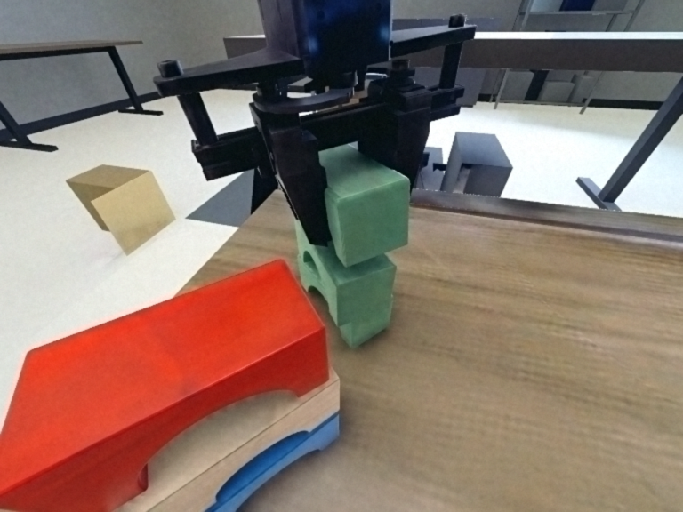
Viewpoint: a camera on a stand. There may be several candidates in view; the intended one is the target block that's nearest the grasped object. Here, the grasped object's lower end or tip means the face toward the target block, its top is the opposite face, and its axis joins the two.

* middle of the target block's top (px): (339, 236)
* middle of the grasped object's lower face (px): (348, 223)
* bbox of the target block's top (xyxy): [294, 202, 397, 285]
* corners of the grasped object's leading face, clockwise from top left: (303, 206), (349, 191), (408, 245), (345, 269)
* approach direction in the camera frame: [0.00, 0.75, 0.66]
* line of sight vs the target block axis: 52.7 degrees
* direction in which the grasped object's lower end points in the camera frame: [0.14, 0.76, 0.63]
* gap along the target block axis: 7 mm
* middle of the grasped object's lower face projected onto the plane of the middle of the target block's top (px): (348, 234)

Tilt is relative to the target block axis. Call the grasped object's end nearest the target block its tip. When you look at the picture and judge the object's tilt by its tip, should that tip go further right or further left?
The tip should go further left.

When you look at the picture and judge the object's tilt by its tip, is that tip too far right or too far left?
The tip is too far right.

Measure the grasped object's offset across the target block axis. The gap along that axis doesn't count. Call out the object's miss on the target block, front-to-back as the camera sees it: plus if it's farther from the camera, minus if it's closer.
+2 mm

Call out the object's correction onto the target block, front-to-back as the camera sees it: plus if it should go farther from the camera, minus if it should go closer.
-2 mm

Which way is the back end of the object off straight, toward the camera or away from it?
Away from the camera, by 1.7°.

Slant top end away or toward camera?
toward

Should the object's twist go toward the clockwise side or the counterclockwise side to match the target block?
counterclockwise

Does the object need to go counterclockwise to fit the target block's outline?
Yes

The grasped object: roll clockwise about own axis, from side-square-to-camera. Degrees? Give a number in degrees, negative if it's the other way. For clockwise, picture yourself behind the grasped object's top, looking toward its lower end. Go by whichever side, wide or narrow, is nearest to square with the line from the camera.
-19.3
